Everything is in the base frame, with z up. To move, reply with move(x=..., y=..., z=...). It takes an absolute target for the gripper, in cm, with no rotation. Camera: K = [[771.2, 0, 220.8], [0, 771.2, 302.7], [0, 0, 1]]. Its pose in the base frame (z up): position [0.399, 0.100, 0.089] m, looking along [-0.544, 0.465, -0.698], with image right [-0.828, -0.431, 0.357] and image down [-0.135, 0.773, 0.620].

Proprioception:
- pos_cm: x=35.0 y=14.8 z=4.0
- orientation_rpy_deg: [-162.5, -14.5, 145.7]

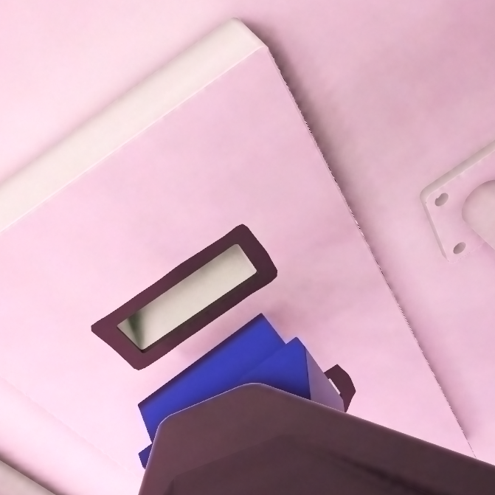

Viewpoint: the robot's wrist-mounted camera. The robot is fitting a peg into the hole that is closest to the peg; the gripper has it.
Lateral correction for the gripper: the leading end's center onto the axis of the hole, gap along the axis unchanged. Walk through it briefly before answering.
Now at x=35.0 y=14.8 z=4.0
Move by x=-0.1 y=-0.1 z=0.0
x: 35.0 - 0.1 = 34.9
y: 14.8 - 0.1 = 14.7
z: 4.0 + 0.0 = 4.0
So: move(x=34.9, y=14.7, z=4.0)
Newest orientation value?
[-162.5, -14.5, 145.7]
